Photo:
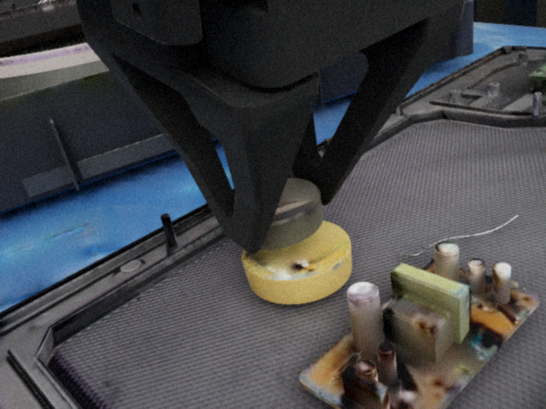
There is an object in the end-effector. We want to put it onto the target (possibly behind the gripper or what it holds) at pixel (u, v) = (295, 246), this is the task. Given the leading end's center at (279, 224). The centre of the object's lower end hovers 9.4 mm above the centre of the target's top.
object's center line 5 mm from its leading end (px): (276, 212)
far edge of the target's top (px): (289, 219)
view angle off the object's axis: 61°
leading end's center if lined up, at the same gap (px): (291, 224)
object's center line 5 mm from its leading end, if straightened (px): (276, 212)
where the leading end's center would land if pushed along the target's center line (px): (283, 247)
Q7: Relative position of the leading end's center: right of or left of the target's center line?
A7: left
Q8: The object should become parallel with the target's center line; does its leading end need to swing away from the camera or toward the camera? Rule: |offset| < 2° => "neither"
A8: neither
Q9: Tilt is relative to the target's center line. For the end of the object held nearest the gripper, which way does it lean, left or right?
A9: left
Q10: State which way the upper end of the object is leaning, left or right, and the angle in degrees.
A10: Left, 3 degrees
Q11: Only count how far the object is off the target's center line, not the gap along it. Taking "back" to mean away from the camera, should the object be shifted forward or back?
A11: forward
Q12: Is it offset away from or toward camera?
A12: Away
